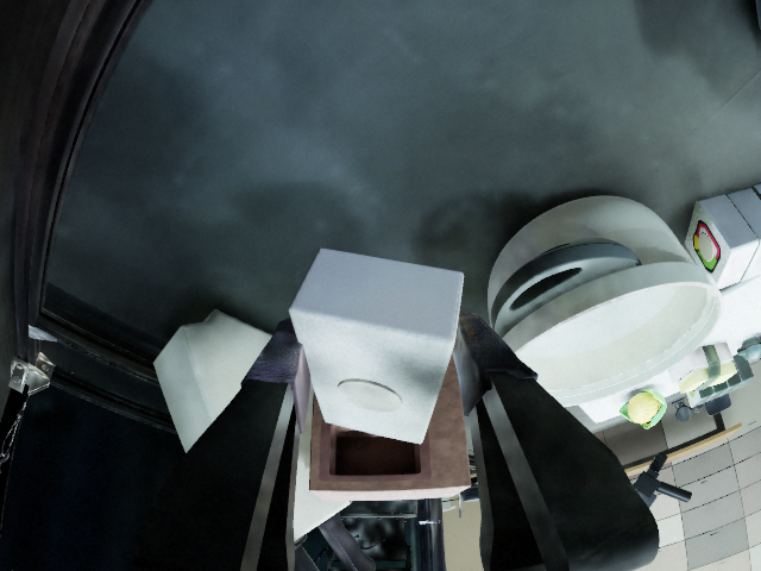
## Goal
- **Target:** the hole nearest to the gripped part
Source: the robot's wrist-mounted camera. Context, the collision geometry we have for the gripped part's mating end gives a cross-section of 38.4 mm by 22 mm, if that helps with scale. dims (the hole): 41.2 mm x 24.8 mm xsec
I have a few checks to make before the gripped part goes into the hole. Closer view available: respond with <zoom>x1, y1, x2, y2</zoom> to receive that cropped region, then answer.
<zoom>250, 230, 550, 530</zoom>
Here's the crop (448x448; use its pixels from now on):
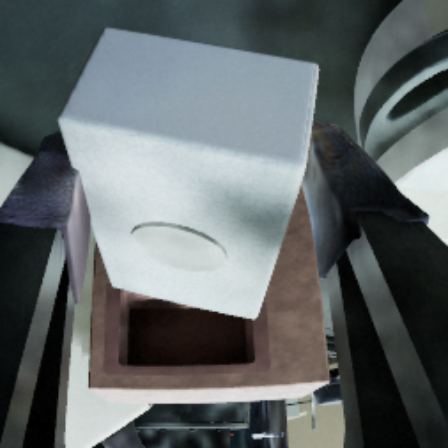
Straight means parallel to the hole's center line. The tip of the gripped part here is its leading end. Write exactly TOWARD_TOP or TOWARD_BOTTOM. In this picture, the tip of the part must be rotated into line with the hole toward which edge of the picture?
TOWARD_TOP
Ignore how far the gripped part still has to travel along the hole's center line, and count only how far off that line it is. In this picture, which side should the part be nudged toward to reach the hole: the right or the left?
It should be nudged toward the left.
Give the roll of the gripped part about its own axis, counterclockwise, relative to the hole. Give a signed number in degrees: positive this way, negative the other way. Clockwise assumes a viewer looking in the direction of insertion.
-15
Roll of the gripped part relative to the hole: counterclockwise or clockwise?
Clockwise
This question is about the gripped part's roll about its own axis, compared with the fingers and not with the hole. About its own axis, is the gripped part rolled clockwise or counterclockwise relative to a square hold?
Clockwise
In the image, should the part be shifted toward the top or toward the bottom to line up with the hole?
Toward the bottom
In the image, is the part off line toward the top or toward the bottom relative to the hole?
Toward the top
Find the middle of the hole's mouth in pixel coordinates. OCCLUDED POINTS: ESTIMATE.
(186, 327)
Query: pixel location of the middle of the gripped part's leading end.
(192, 267)
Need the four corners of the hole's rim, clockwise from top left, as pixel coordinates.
(120, 289), (250, 287), (255, 363), (118, 365)
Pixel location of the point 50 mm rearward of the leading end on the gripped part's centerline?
(192, 164)
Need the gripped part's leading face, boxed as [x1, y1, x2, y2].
[110, 216, 271, 321]
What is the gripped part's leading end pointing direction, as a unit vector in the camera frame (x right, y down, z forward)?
[0.00, 0.66, 0.75]
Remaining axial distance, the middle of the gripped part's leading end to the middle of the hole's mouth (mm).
Can't tell exactly from nearly end-on: probably 25 to 44 mm. A look from the side would settle it.
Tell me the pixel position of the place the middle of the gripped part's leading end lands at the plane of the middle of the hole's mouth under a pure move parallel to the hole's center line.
(192, 299)
